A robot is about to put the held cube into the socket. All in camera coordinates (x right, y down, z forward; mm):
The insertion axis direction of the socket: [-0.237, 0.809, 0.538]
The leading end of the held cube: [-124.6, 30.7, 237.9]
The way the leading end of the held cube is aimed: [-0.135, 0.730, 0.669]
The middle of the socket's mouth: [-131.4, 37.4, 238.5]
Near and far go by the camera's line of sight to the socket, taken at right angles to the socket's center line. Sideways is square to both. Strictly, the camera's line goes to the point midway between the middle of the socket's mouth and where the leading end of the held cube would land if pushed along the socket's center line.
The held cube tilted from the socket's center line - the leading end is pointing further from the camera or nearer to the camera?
further

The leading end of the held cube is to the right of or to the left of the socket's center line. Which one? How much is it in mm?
right, 6 mm

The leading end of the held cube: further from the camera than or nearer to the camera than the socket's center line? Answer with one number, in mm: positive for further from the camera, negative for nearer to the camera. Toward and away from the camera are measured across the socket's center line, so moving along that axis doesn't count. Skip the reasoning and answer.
1

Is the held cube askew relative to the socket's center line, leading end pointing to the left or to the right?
right
